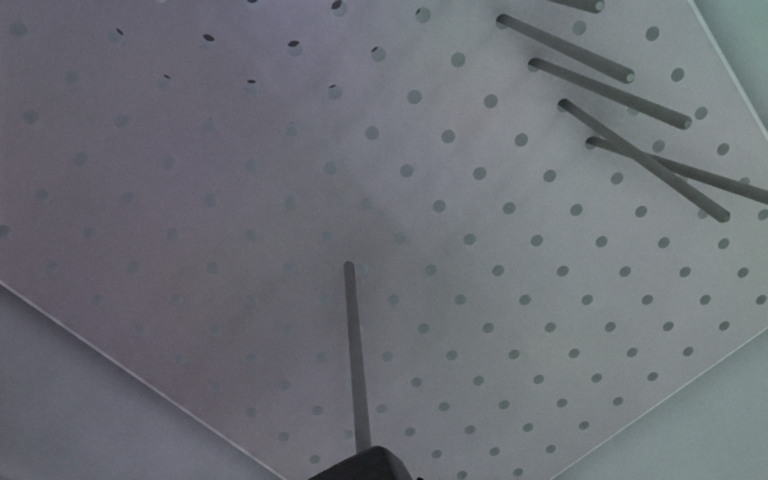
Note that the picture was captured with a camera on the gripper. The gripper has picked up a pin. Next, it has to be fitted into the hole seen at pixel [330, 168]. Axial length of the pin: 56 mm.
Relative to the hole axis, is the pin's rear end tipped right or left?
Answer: Left
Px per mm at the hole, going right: 5.6
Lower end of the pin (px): [348, 264]
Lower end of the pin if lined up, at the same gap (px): [343, 214]
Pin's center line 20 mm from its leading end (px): [354, 336]
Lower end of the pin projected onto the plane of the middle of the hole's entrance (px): [335, 211]

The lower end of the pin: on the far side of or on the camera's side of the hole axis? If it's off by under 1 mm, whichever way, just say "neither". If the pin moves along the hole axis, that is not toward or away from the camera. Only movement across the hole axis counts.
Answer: Far side

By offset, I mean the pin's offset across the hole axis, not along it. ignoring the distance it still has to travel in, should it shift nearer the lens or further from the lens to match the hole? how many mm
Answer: nearer the lens, 9 mm
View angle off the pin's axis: 29 degrees
